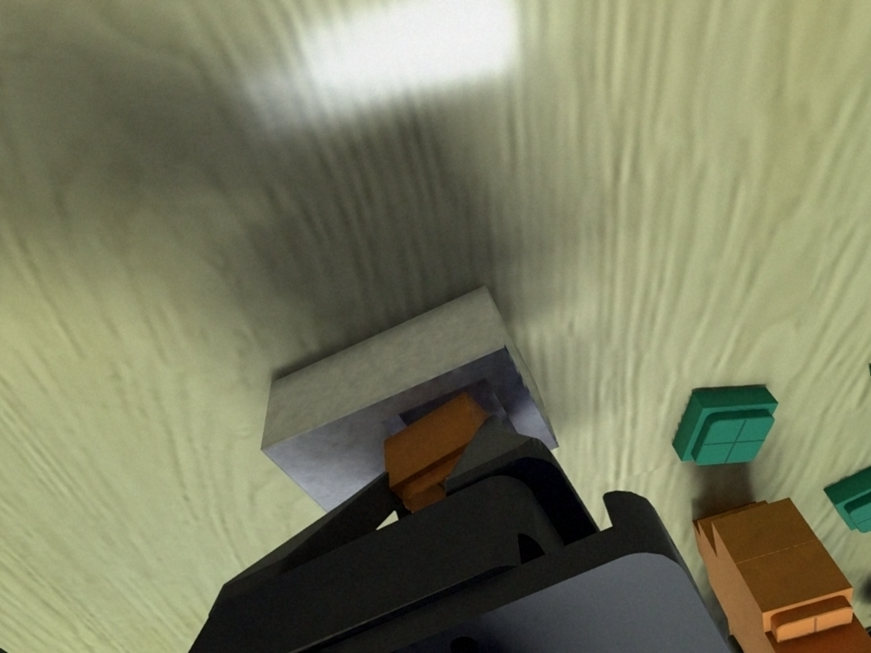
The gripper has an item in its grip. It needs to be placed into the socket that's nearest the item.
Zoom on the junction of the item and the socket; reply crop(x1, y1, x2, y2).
crop(310, 320, 600, 610)
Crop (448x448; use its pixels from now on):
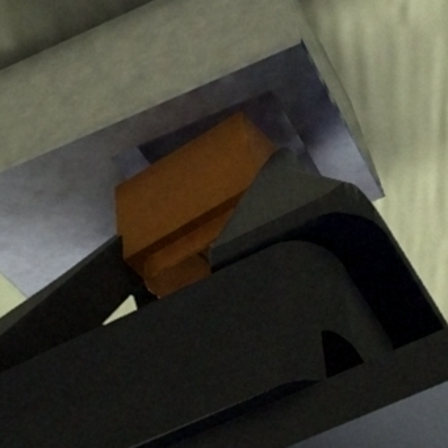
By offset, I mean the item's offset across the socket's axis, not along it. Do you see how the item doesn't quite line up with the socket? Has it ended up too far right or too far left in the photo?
It's ended up too far left.
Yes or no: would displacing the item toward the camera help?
Yes
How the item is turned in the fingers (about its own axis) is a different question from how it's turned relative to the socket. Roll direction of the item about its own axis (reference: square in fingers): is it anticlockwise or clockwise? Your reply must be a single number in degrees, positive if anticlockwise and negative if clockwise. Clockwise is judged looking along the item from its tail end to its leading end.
5
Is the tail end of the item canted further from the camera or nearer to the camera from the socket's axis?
Nearer
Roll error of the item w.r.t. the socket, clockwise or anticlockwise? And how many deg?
Anticlockwise, 10°
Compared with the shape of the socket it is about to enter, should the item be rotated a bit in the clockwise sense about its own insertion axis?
Yes
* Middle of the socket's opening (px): [225, 176]
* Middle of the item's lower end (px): [221, 191]
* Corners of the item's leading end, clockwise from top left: [113, 187], [240, 110], [324, 195], [203, 262]
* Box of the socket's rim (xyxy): [109, 89, 333, 252]
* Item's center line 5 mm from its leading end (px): [224, 209]
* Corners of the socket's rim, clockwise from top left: [109, 157], [270, 89], [333, 194], [186, 252]
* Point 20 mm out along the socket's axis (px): [240, 254]
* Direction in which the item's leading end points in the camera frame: [-0.11, -0.58, 0.81]
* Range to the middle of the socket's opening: 19.3 cm
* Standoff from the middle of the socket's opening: 2 mm
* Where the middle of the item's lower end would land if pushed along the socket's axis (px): [220, 185]
